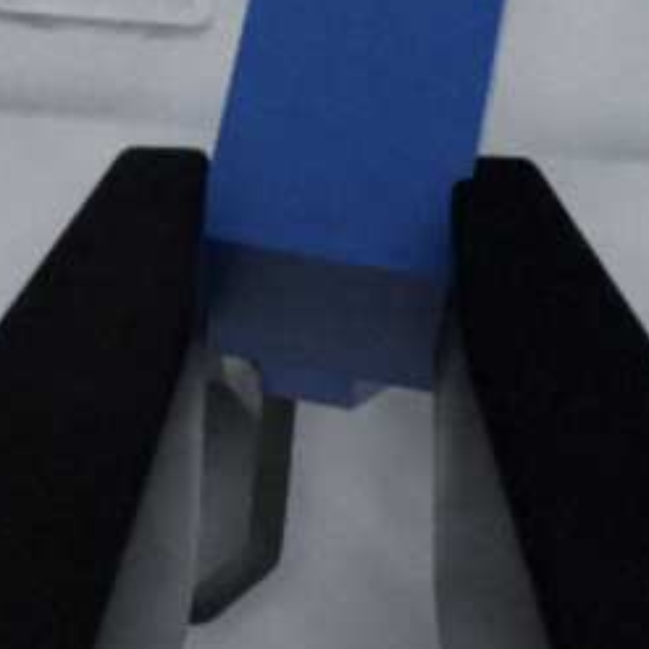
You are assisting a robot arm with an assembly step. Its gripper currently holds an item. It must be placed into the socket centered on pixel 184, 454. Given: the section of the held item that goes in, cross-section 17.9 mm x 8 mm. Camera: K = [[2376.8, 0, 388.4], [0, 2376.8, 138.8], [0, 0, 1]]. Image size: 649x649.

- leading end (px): (358, 259)
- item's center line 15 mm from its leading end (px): (363, 155)
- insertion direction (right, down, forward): [-0.03, 0.42, 0.91]
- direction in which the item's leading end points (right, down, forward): [-0.03, 0.40, 0.92]
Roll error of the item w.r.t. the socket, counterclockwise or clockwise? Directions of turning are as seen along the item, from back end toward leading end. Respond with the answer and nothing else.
clockwise
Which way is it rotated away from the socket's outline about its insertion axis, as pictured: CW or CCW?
CW
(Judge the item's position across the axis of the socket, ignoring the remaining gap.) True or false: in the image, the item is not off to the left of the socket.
True
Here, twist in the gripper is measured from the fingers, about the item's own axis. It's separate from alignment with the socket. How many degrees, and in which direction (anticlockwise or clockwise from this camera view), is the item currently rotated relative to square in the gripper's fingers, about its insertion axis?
9.8°, clockwise
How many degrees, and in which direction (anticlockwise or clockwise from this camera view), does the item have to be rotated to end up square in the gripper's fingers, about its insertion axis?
9.8°, anticlockwise
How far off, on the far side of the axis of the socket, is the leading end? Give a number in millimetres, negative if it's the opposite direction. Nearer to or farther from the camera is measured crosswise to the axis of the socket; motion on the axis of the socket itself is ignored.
1.8
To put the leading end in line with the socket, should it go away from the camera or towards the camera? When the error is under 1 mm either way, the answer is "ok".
towards
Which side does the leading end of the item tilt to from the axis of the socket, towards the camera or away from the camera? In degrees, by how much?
1.1° away
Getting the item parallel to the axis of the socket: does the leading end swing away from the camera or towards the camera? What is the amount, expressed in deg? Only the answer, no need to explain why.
1.1° towards
